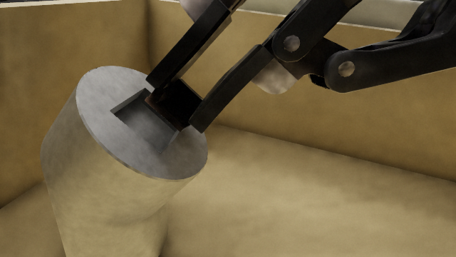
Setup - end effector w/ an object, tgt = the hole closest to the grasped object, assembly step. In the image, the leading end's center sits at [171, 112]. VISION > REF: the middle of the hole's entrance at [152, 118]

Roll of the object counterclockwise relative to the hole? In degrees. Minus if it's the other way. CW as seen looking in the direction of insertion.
-5
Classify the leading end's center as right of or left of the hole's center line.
Right
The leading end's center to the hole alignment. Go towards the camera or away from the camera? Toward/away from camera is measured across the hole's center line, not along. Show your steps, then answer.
Leading end at [171, 112], hole at [152, 118]
Gap along the axis ≈ 4.5 mm
Pushed straight in, it lands at [165, 119]
Its miss has a component of 7.1 px away from the camera
Scale that way ≈ 1.46 px/mm
Offset = 7.1 / 1.46 = 4.9 mm
Answer: Towards
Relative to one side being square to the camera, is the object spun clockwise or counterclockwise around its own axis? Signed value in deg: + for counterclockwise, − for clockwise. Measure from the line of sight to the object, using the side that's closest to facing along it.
-7
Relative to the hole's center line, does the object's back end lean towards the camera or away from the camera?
Away
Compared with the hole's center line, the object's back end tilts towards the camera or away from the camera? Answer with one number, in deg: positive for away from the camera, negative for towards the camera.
12
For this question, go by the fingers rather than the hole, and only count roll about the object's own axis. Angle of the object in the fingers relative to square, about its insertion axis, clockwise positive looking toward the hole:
+5°
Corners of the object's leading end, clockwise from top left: [143, 100], [163, 93], [194, 121], [180, 133]
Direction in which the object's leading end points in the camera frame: [-0.67, 0.70, 0.24]
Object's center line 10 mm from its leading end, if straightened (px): [186, 95]
